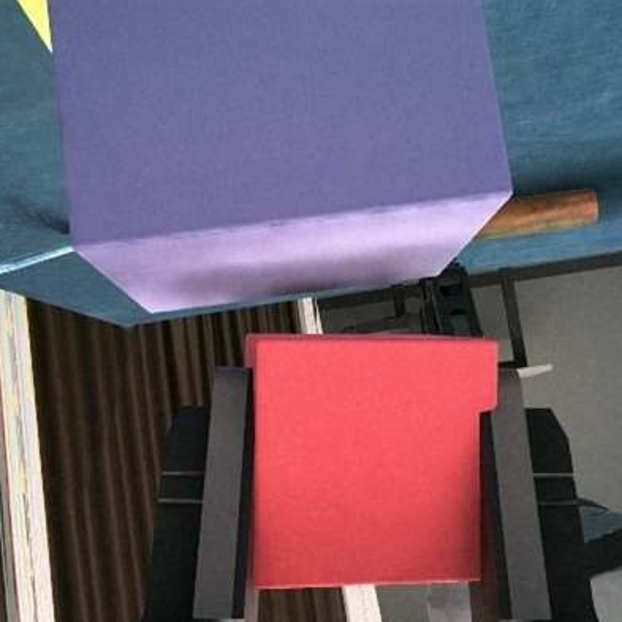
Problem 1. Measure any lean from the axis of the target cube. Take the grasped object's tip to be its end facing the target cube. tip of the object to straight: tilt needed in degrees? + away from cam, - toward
+7°

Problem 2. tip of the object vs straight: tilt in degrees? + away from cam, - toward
-7°

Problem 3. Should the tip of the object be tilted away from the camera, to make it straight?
Yes

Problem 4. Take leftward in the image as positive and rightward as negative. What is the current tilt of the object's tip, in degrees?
-9°

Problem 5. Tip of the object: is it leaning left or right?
Right.

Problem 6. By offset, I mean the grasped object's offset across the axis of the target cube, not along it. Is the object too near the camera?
No

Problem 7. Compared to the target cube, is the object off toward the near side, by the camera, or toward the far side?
Toward the far side, 19.9 mm.

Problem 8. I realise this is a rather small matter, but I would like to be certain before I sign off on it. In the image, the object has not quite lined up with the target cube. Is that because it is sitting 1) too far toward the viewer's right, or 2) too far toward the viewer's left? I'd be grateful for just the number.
1
